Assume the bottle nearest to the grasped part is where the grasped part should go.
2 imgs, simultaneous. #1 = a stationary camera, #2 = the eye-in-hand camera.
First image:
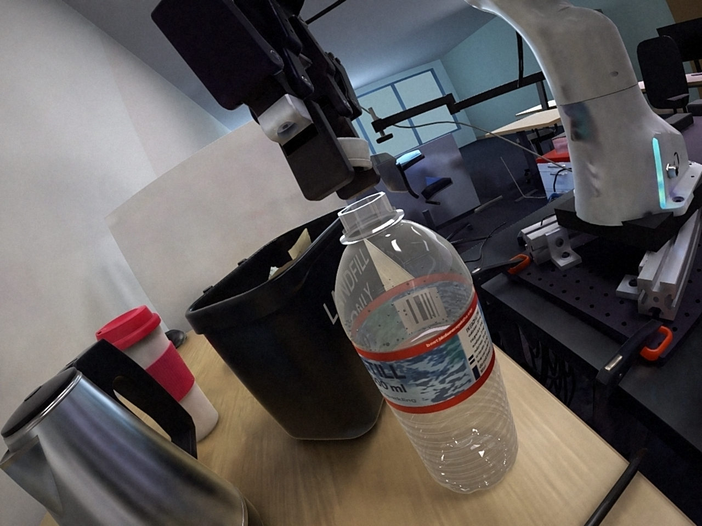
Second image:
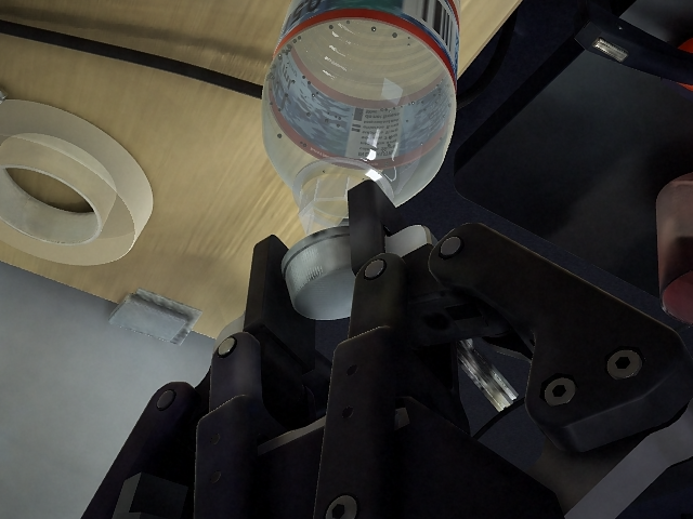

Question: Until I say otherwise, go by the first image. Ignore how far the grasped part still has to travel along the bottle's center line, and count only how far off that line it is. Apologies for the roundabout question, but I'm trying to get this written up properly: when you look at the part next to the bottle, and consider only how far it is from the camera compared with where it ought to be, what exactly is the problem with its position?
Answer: It's too far from the camera

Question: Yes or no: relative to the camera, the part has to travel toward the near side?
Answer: Yes

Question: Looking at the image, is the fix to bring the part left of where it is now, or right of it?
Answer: The fix is to bring it right.

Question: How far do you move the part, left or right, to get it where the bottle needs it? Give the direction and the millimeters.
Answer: 2.0 mm right

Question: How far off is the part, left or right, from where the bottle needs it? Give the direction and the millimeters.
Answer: 2.0 mm left

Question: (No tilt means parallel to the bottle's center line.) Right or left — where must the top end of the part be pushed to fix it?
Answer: It must be pushed to the left.

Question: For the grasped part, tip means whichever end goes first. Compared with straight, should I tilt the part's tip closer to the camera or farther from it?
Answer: Farther from the camera.

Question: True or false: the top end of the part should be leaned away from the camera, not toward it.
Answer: False

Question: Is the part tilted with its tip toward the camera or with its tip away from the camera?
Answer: It's tilted 8° with its tip toward the camera.
